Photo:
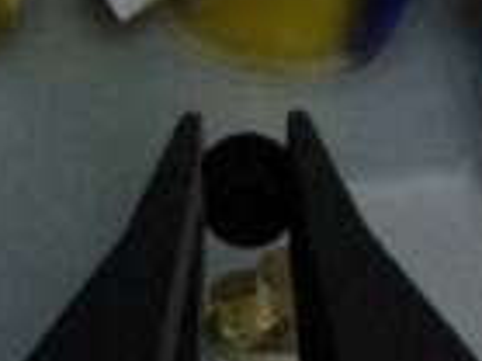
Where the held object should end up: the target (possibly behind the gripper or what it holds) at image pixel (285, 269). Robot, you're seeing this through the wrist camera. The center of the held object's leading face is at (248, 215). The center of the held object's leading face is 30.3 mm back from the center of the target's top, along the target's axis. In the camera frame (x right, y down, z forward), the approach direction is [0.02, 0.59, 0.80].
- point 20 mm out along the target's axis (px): (287, 229)
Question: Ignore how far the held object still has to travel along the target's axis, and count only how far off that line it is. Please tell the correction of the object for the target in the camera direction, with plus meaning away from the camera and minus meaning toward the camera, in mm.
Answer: +2 mm
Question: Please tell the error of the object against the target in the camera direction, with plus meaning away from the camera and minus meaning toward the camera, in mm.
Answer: -2 mm
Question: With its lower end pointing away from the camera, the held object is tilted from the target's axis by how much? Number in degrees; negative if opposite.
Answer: -12
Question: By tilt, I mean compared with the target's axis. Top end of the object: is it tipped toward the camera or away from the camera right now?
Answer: away
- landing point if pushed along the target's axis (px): (252, 279)
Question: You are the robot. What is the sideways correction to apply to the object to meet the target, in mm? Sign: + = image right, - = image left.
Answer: +7 mm
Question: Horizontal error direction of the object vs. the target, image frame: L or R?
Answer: L
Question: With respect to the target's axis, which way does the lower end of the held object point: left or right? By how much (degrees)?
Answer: 0°
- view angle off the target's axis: 22°
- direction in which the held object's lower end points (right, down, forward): [0.01, 0.75, 0.66]
